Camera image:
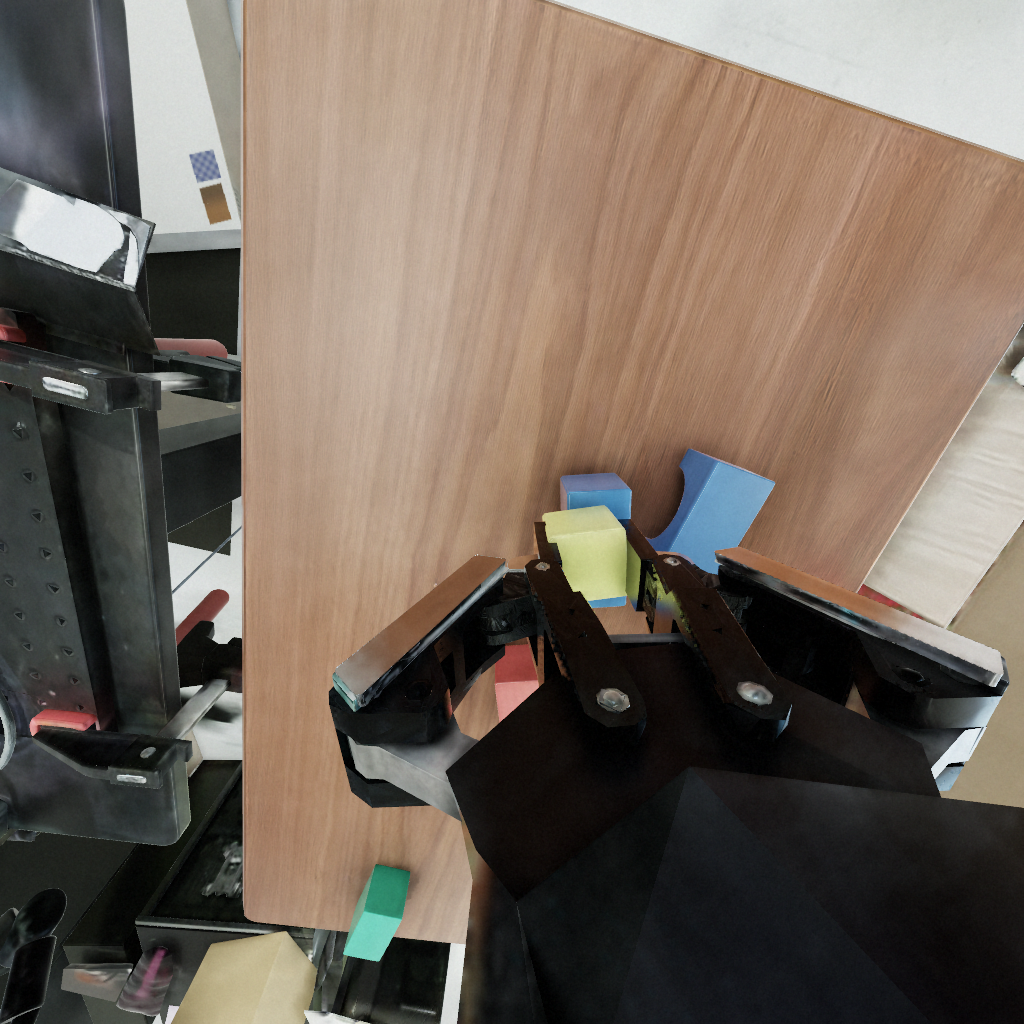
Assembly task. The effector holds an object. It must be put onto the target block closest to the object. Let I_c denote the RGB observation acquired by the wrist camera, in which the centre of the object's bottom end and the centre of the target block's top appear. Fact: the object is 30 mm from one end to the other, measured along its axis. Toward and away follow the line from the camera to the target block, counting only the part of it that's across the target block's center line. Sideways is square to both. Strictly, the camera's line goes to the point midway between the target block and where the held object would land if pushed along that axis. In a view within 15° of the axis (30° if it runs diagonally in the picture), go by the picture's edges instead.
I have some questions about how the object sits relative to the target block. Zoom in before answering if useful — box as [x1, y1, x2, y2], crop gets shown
[420, 410, 710, 700]
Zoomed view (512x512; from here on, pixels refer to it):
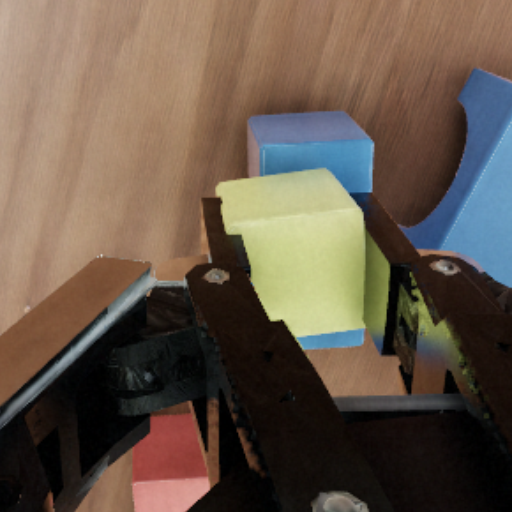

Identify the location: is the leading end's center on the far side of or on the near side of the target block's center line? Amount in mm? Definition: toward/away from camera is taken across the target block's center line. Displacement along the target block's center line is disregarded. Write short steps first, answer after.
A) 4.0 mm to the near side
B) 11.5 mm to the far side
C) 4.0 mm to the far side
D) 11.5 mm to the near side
Leading end at (277, 227), target block at (315, 252)
Gap along the axis ≈ 1.0 mm
Pushed straight on, it lands at (277, 225)
Its miss has a component of 39.9 px to the near side
Scale that way ≈ 3.48 px/mm
Offset = 39.9 / 3.48 = 11.5 mm
Final answer: D

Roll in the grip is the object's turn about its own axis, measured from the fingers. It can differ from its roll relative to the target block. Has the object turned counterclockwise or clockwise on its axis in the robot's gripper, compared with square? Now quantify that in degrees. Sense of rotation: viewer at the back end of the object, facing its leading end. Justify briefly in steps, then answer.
Across its leading end, its midline runs from (221, 235) to (335, 218)
Square in the fingers, that would run from (220, 228) to (335, 225)
So it's rolled about 7° counterclockwise
Final answer: 7° counterclockwise

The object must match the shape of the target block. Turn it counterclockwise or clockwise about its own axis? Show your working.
Across its leading end, its midline runs from (221, 235) to (335, 218)
Matched to the target block, that would run from (220, 230) to (335, 223)
So it's rolled about 5° counterclockwise
Final answer: Clockwise

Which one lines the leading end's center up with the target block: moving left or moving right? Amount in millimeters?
6.1 mm right

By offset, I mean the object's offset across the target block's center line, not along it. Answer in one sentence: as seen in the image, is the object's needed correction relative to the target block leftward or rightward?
Its needed correction is rightward.

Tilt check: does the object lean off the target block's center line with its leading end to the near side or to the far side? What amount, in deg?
3° to the far side

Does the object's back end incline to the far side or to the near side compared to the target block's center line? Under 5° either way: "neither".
neither
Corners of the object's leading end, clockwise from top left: (214, 181), (330, 165), (339, 270), (227, 285)
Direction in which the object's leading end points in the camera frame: [-0.01, -0.30, 0.95]
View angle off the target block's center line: 29°
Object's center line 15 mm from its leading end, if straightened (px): (288, 253)
